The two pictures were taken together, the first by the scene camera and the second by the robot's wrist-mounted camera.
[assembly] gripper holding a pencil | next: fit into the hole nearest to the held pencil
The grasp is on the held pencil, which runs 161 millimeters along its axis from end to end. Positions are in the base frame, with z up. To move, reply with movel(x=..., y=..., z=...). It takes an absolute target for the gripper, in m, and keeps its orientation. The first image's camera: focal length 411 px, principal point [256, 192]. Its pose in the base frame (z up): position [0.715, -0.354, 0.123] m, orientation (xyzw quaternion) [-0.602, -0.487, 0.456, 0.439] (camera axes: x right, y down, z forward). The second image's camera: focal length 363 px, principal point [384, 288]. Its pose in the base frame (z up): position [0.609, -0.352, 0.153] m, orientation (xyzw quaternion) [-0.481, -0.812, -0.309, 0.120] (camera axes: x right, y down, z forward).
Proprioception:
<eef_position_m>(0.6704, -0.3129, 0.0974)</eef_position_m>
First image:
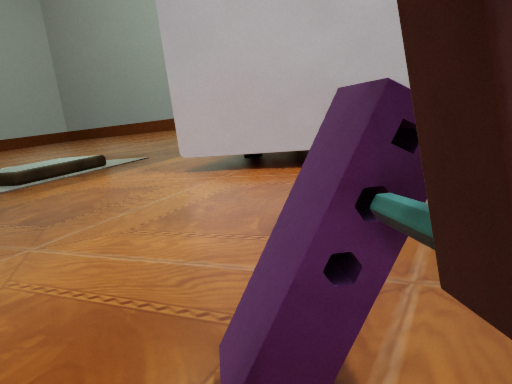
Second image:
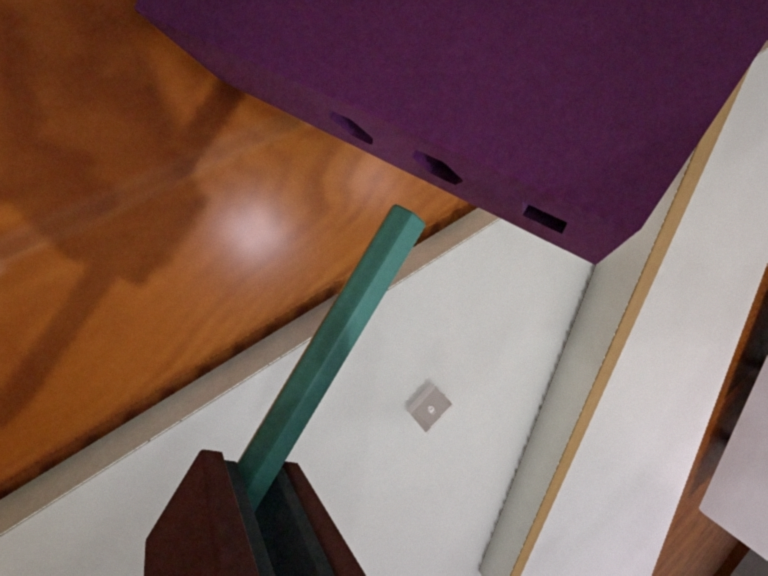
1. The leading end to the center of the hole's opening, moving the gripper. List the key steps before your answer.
Now at (0.6704, -0.3129, 0.0974)
Move by (-0.0117, 0.0018, -0.0023)
x: 0.6704 - 0.0117 = 0.6587
y: -0.3129 + 0.0018 = -0.3111
z: 0.0974 - 0.0023 = 0.0951
Answer: movel(x=0.6587, y=-0.3111, z=0.0951)

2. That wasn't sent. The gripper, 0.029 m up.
movel(x=0.6704, y=-0.3129, z=0.1264)
